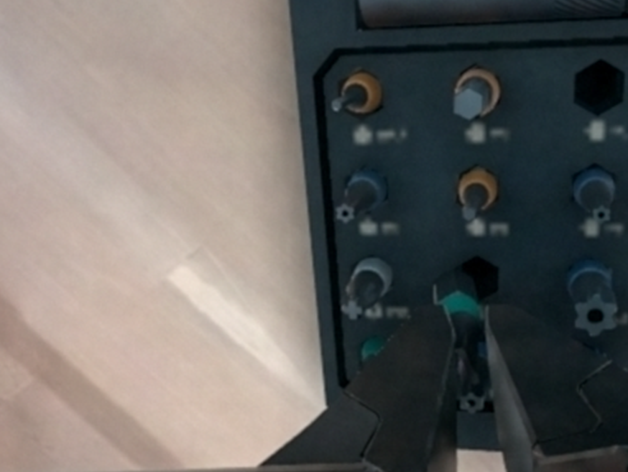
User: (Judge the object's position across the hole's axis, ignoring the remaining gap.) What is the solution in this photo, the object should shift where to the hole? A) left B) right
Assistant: B
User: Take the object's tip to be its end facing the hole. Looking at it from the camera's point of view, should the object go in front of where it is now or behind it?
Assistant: front
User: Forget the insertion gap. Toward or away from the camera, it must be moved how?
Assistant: Toward the camera
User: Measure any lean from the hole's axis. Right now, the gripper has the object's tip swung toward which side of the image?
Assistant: Left
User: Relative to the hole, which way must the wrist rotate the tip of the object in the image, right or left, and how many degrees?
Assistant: Right, 11 degrees
